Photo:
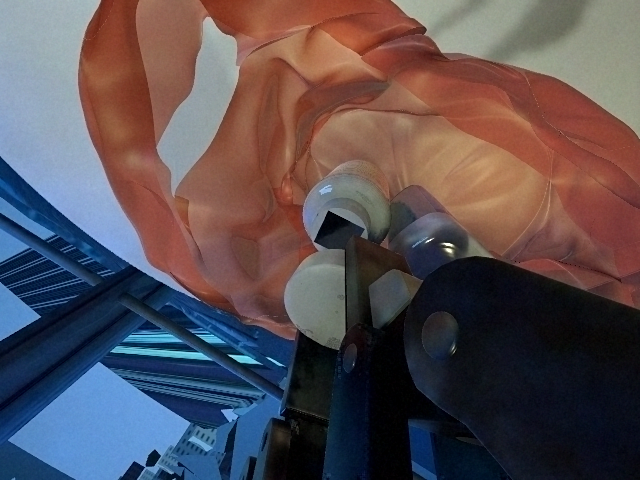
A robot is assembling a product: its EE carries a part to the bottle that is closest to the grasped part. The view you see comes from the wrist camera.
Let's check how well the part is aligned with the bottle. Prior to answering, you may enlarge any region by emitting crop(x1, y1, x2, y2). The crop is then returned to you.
crop(240, 130, 460, 350)
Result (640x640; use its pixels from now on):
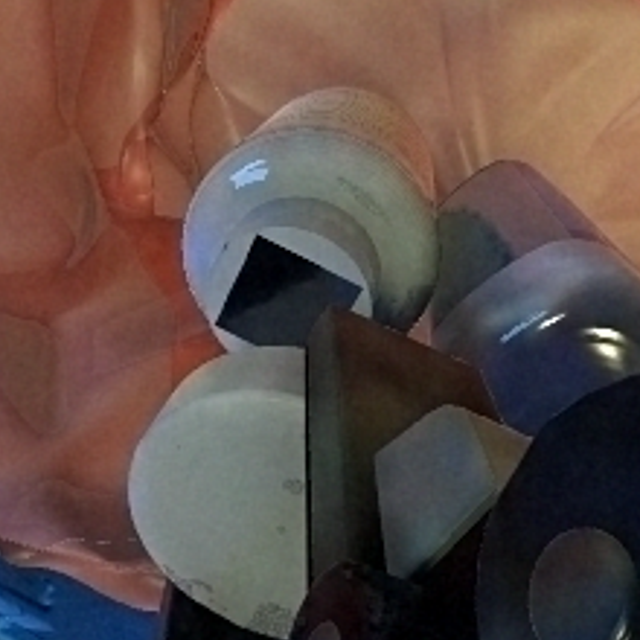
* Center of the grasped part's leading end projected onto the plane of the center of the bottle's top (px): (324, 347)
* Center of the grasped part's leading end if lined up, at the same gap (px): (237, 420)
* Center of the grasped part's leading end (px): (291, 472)
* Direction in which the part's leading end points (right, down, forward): [0.28, -0.42, 0.86]
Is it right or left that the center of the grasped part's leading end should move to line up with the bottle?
Left
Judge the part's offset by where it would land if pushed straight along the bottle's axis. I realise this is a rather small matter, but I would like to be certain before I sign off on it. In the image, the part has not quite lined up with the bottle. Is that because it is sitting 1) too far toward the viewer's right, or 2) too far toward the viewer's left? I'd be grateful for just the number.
1
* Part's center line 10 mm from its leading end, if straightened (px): (277, 526)
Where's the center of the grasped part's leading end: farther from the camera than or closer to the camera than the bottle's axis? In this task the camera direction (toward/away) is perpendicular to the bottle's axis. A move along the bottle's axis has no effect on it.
Farther
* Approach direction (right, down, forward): [0.26, -0.45, 0.85]
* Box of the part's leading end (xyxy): [159, 346, 441, 579]
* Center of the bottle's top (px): (285, 307)
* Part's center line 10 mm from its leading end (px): (275, 523)
